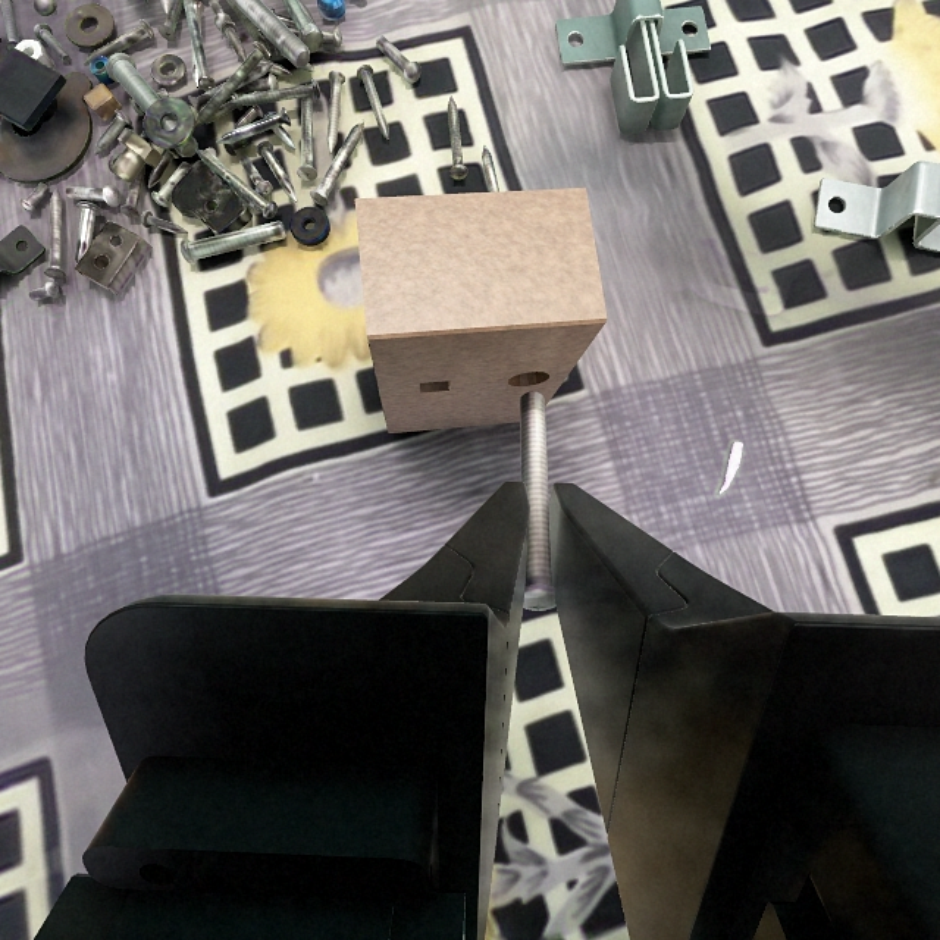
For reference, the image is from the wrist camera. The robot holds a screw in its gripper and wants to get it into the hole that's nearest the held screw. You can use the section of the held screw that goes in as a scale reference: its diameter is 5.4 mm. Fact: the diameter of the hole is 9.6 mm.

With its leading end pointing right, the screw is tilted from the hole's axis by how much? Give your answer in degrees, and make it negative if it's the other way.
5
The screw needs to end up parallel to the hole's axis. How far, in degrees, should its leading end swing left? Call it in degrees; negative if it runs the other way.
5
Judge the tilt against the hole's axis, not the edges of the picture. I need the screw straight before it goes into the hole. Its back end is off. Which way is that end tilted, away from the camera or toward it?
Toward the camera.
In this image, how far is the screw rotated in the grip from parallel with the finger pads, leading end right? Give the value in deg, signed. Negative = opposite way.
0
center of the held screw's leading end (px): (531, 397)
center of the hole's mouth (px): (528, 379)
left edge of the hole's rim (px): (507, 382)
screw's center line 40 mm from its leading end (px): (536, 562)
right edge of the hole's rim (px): (550, 376)
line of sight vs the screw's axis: 51°
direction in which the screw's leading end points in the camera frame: [0.03, -0.85, 0.53]
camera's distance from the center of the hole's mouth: 13.5 cm
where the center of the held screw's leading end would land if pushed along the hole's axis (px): (529, 379)
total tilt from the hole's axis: 23°
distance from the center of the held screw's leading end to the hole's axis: 0.3 mm
